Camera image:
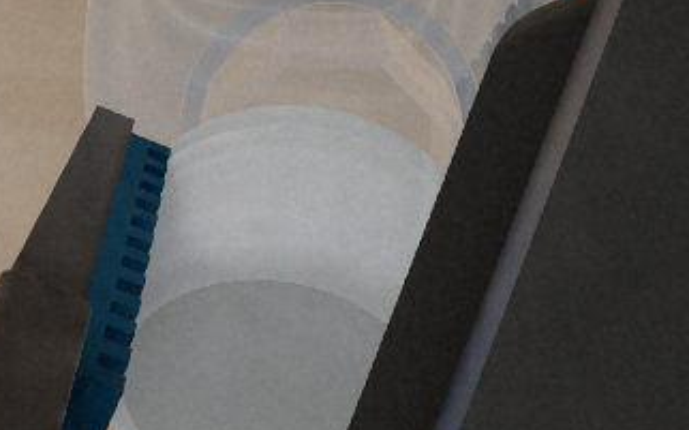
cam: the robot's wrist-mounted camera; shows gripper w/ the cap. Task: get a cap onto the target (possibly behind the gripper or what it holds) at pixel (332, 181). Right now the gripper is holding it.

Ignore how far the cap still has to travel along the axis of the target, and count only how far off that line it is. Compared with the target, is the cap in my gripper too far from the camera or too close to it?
It's too far from the camera.

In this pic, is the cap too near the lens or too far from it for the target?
Too far

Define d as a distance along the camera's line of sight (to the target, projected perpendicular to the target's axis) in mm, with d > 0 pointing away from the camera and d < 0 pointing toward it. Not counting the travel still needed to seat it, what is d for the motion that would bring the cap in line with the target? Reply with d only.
-1.5

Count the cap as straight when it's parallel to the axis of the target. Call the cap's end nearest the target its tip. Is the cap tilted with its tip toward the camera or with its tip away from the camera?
It's tilted 17.1° with its tip toward the camera.

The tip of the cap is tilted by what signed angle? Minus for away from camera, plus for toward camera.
+17.1°

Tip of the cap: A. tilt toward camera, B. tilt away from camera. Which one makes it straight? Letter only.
B

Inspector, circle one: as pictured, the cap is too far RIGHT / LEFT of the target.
Left

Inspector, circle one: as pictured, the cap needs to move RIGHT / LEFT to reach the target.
Right

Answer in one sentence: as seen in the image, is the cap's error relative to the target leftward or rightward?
Its error is leftward.

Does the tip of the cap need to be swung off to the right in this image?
No.

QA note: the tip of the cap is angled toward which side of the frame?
Right

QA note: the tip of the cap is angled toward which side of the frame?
Right
